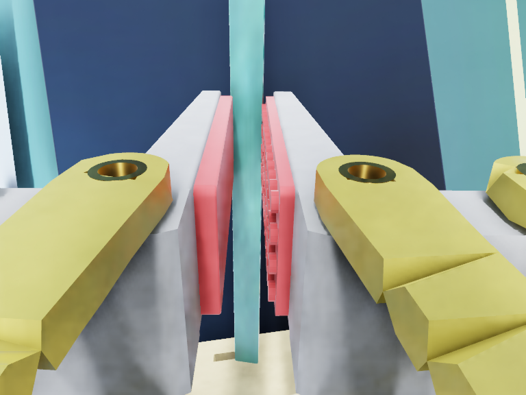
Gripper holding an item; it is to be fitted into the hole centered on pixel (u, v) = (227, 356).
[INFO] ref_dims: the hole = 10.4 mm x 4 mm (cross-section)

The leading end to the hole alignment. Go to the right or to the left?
Left
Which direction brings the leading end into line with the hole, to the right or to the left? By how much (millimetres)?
Left, 6.3 mm
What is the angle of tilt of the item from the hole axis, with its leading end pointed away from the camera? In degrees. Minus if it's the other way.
8.1
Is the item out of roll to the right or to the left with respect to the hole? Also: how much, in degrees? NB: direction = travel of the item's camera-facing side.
Left, 12.2 degrees
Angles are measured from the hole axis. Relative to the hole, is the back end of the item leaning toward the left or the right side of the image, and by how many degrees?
Toward the right side, 7.0 degrees
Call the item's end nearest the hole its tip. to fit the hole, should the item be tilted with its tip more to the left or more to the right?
right
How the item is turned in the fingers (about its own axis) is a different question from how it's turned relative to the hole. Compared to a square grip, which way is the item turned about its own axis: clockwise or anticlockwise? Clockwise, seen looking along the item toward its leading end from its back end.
Clockwise
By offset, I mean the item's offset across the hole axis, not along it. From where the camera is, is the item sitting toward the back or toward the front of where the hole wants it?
front
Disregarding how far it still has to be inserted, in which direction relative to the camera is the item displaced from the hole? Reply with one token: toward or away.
toward
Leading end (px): [246, 360]
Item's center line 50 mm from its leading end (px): [246, 234]
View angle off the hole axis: 51.2 degrees
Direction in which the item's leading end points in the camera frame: [-0.02, 0.90, 0.44]
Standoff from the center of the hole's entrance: 5.0 mm
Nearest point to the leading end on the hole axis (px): [225, 344]
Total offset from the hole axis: 12.5 mm
